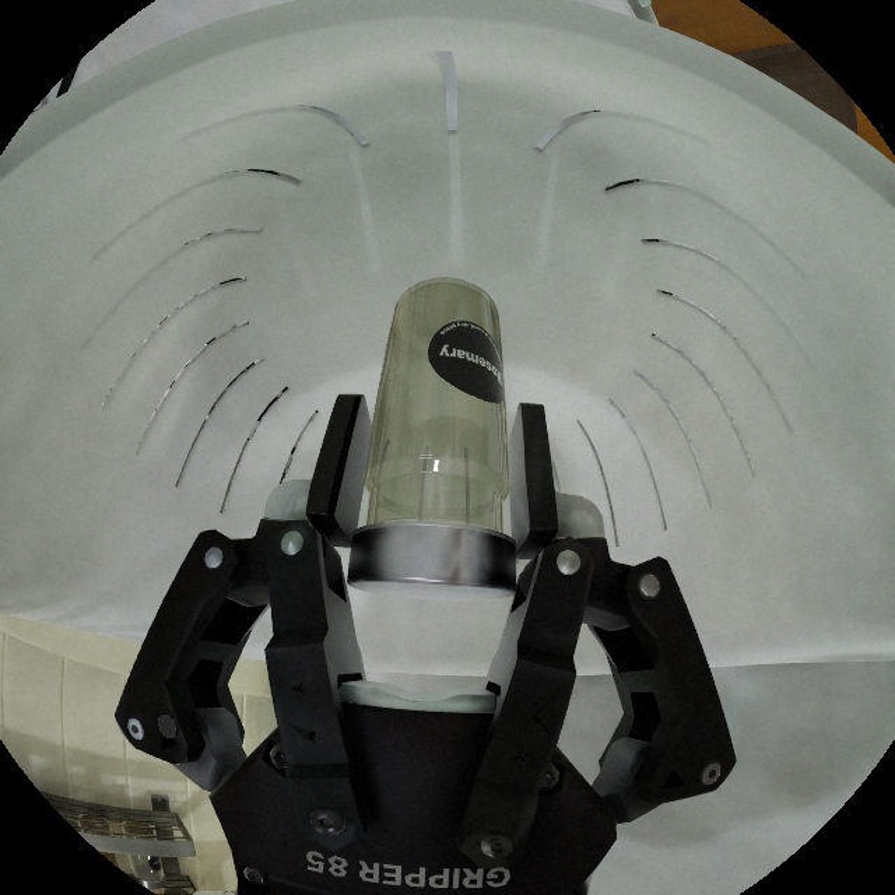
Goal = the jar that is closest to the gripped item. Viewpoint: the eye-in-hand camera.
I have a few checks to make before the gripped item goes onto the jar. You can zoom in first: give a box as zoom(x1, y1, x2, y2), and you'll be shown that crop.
zoom(310, 420, 560, 670)
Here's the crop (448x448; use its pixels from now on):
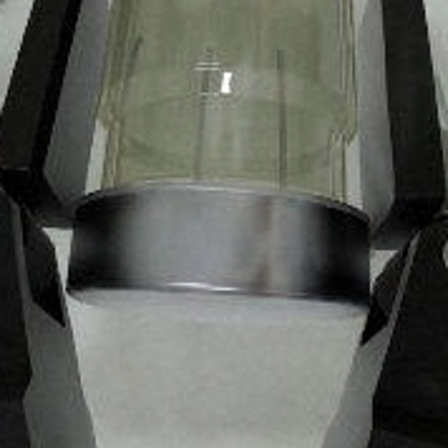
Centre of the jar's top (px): (222, 212)
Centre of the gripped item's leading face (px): (222, 223)
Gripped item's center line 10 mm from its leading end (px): (218, 287)
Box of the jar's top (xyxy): [98, 173, 347, 239]
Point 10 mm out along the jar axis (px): (219, 275)
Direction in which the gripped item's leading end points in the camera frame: [0.04, -0.88, 0.48]
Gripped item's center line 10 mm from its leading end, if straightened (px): (219, 287)
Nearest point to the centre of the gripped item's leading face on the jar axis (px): (222, 226)
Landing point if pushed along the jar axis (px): (223, 208)
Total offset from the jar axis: 2 mm
